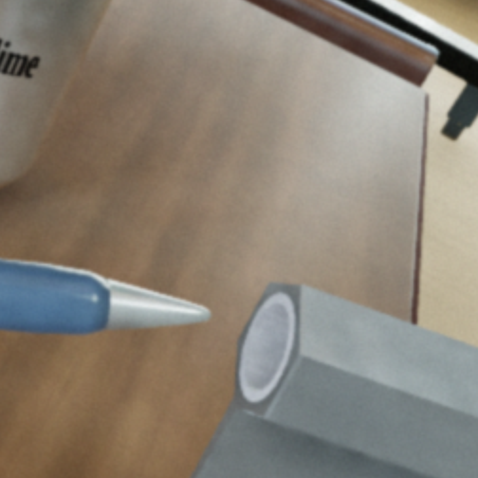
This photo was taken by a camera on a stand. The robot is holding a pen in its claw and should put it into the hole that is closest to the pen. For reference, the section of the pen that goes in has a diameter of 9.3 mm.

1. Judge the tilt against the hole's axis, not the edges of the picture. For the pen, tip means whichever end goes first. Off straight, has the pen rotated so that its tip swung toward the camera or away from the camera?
Toward the camera
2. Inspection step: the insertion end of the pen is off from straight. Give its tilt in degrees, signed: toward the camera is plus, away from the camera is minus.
5.2°
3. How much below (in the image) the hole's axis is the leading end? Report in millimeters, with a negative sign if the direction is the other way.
-1.6
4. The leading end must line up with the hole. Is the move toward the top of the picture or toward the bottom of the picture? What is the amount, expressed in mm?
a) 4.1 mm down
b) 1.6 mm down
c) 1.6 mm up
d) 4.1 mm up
b
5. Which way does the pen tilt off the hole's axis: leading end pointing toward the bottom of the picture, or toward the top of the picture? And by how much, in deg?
up, 13.6 degrees
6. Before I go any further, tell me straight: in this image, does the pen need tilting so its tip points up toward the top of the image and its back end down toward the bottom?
No
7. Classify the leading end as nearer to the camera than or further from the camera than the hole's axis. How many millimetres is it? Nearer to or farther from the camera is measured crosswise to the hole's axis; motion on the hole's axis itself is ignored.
nearer, 0.6 mm
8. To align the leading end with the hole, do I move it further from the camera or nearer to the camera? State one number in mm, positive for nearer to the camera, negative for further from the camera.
-0.6
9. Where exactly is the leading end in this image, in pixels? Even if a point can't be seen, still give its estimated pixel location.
[211, 315]
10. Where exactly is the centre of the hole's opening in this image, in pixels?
[266, 346]
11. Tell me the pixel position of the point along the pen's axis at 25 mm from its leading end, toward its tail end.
[34, 297]
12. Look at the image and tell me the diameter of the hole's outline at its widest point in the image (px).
92 px
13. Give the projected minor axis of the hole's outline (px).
38 px
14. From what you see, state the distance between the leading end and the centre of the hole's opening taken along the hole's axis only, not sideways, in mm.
9.3 mm
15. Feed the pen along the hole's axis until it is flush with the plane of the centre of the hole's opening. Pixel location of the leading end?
[271, 336]
